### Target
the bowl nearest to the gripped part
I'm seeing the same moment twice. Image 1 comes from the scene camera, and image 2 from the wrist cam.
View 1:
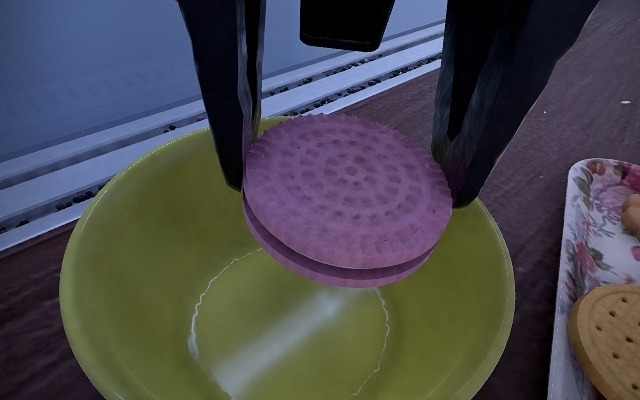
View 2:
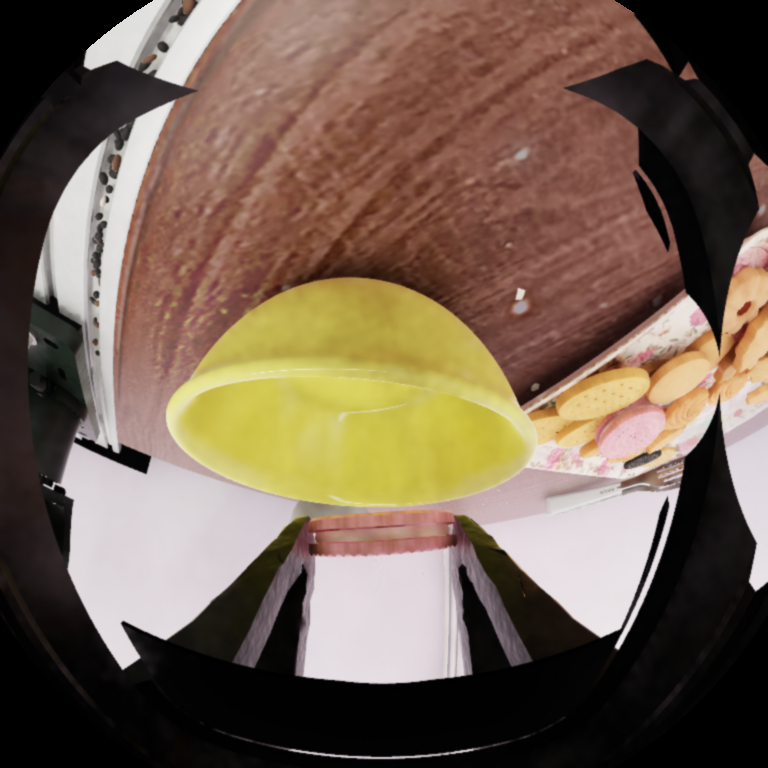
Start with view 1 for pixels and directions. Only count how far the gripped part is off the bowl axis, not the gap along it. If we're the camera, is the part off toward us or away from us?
toward us
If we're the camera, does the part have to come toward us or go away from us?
away from us
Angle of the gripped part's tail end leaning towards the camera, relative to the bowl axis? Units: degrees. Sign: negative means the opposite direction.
3
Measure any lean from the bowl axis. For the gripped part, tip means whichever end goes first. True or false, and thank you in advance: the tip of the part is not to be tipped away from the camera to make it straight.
True
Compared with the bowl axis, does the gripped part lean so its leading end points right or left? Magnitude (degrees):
5° left
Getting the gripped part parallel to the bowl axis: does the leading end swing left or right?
Right
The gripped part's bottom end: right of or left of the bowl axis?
Right
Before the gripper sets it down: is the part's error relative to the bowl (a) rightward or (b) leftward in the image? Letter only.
a
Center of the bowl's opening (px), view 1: [297, 222]
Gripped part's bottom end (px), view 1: [341, 206]
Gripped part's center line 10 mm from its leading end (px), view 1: [349, 175]
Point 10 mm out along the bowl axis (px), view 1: [298, 195]
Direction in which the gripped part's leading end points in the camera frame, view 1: [-0.16, 0.70, 0.69]
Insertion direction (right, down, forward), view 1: [-0.07, 0.75, 0.66]
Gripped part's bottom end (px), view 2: [381, 519]
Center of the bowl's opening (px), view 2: [348, 475]
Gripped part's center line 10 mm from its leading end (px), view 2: [383, 549]
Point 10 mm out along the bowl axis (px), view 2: [346, 505]
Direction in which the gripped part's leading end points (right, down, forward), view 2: [-0.07, -0.86, 0.50]
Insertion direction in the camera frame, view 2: [0.02, -0.84, 0.55]
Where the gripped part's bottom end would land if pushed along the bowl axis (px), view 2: [381, 481]
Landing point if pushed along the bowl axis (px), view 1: [335, 243]
